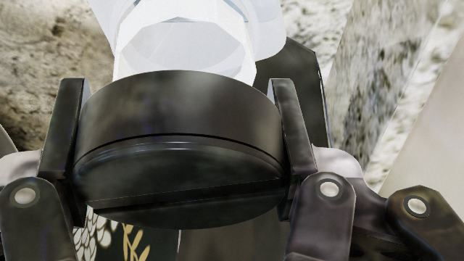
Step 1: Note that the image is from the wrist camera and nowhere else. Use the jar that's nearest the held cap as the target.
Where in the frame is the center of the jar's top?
(185, 76)
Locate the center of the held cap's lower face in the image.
(182, 126)
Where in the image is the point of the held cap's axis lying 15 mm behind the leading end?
(181, 178)
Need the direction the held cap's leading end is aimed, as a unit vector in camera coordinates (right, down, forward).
[-0.03, -0.87, 0.49]
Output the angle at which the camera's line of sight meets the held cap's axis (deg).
60
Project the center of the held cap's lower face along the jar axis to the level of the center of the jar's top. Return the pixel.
(183, 58)
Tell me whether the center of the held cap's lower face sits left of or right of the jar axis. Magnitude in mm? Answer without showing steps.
0.6 mm left
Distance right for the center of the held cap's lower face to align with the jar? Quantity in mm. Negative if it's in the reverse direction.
+0.6
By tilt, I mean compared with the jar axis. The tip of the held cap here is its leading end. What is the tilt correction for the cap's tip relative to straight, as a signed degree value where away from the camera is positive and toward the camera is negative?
+18°
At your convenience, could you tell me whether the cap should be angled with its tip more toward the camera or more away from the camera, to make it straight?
Away
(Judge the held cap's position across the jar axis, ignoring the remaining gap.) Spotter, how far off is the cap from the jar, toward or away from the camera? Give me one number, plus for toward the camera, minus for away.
+7.3 mm
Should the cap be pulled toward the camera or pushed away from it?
pushed
